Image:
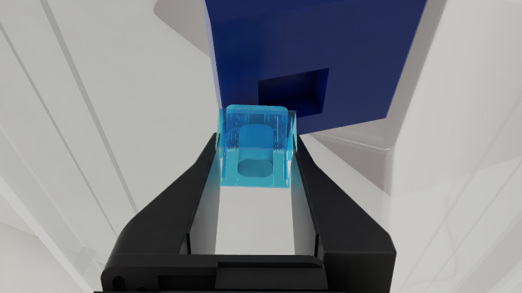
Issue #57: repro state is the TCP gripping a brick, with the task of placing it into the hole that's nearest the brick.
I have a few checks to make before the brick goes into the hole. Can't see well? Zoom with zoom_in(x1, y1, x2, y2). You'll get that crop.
zoom_in(90, 10, 350, 270)
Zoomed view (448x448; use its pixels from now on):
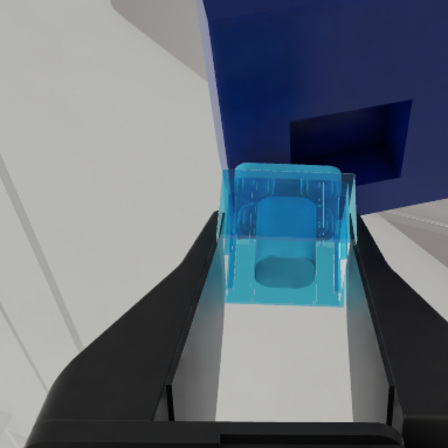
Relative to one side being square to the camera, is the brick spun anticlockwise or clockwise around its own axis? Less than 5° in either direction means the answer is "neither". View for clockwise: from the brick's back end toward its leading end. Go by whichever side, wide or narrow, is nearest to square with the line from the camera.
neither
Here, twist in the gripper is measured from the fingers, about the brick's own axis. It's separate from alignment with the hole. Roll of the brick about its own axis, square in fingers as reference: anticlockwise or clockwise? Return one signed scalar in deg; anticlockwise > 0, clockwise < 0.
-2
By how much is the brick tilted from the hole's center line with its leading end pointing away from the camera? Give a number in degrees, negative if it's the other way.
3
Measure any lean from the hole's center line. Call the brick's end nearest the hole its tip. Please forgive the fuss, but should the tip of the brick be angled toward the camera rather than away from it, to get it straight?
Yes
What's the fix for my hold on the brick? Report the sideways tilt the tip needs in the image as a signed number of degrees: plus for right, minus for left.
-13°
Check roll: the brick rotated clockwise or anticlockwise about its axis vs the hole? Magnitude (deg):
Clockwise, 3°
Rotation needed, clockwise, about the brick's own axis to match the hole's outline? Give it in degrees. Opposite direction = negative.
-3
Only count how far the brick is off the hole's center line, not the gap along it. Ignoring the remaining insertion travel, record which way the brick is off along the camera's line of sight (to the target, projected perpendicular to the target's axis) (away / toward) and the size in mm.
Toward, 10 mm
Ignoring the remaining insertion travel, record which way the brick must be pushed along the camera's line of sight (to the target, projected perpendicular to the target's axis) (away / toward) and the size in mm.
Away, 10 mm
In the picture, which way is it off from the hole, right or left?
left
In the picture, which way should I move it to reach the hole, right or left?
right
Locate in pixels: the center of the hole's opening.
(348, 151)
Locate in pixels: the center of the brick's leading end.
(286, 195)
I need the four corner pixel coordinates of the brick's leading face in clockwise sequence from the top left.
(234, 160), (342, 164), (333, 226), (236, 222)
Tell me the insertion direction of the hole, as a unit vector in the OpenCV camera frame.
[-0.22, -0.81, 0.55]
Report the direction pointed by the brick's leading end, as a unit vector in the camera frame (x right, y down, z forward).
[0.01, -0.83, 0.56]
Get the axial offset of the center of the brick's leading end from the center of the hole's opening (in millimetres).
15 mm
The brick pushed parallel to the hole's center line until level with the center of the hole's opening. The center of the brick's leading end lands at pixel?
(274, 151)
